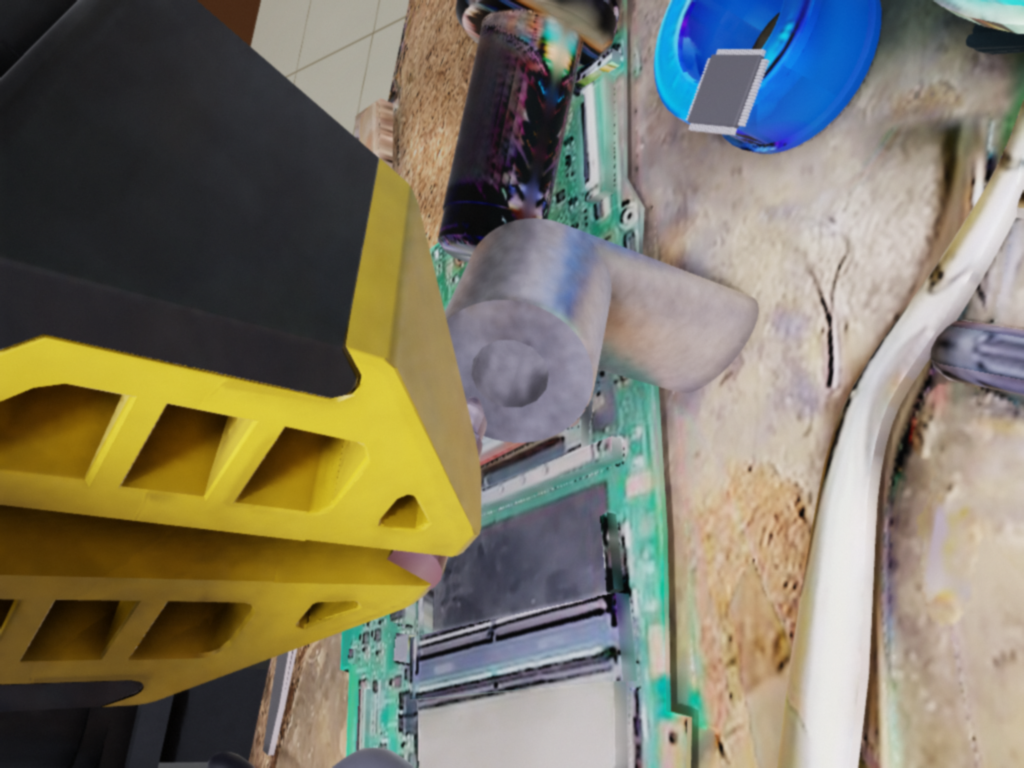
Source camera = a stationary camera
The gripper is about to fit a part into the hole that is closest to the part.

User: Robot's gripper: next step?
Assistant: Move the part 3.7 mm right and 2.2 mm to the near side. Then push it straight in.
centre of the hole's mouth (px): [509, 374]
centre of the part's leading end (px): [473, 402]
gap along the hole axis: 6.8 mm
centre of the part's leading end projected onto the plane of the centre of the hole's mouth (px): [482, 377]
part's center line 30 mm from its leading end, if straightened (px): [425, 536]
